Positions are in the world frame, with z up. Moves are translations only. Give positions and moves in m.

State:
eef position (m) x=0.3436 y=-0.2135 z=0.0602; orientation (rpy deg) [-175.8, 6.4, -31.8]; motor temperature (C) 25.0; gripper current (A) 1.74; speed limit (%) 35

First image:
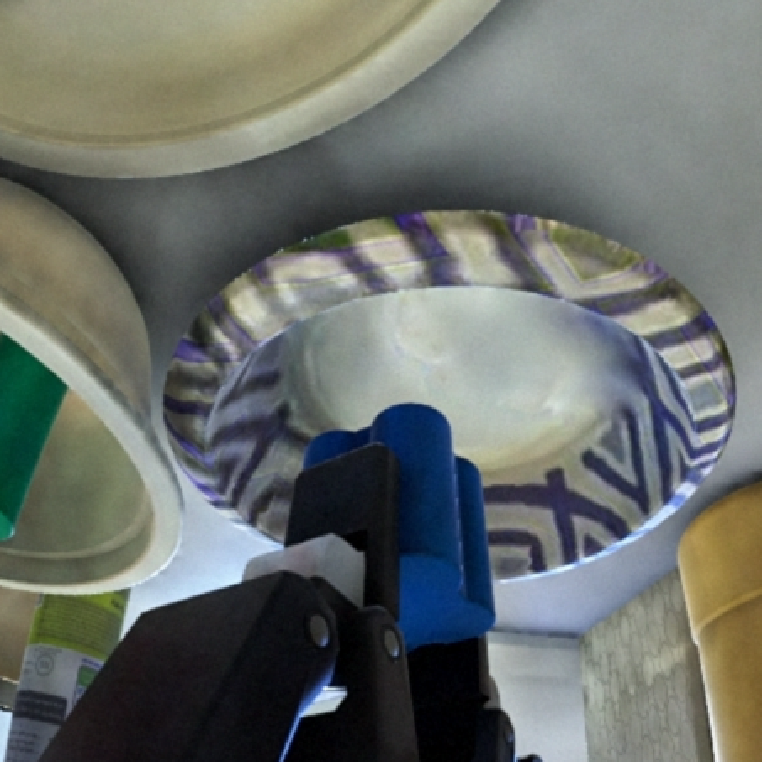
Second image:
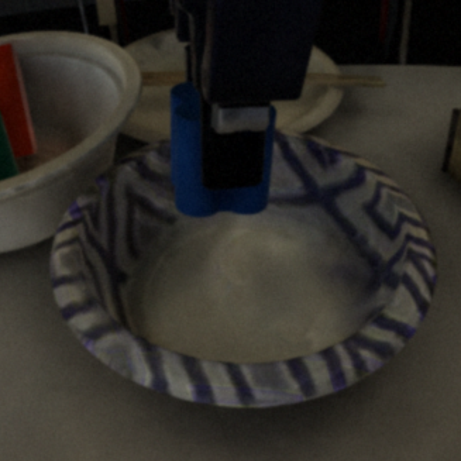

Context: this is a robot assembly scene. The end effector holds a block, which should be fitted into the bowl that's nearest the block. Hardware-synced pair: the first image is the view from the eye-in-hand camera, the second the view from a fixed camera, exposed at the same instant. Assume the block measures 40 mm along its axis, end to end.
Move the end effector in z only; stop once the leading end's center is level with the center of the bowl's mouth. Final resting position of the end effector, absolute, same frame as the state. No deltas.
x=0.3436 y=-0.2135 z=0.0549
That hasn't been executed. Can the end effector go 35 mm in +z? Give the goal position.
x=0.3436 y=-0.2135 z=0.0952
